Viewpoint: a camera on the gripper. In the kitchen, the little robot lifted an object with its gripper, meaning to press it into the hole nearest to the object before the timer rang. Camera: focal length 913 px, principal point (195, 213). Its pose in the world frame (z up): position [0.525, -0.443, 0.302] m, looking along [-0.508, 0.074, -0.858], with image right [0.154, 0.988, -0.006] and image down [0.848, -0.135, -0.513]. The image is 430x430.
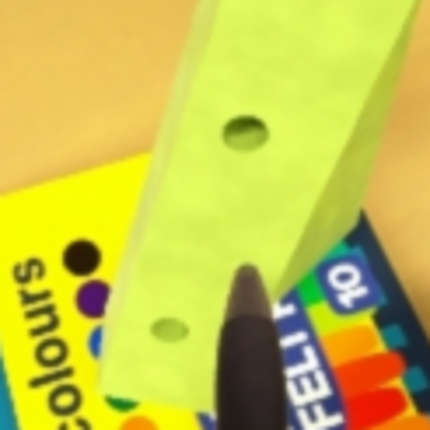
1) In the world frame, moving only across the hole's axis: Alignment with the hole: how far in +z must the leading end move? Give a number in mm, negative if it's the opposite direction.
-2.8
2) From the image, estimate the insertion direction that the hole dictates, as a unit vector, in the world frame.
[-0.94, 0.17, -0.28]
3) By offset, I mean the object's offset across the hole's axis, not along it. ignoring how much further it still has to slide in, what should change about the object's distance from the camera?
make it farther
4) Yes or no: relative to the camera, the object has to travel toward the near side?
No
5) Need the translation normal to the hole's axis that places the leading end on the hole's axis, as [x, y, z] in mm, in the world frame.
[0.9, 0.4, -2.8]
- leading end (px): (247, 270)
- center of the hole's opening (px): (245, 134)
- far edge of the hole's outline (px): (245, 152)
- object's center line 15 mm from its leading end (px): (249, 338)
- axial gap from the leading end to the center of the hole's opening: 41.7 mm
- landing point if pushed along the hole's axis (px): (243, 122)
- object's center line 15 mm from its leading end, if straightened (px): (249, 339)
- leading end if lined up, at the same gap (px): (249, 282)
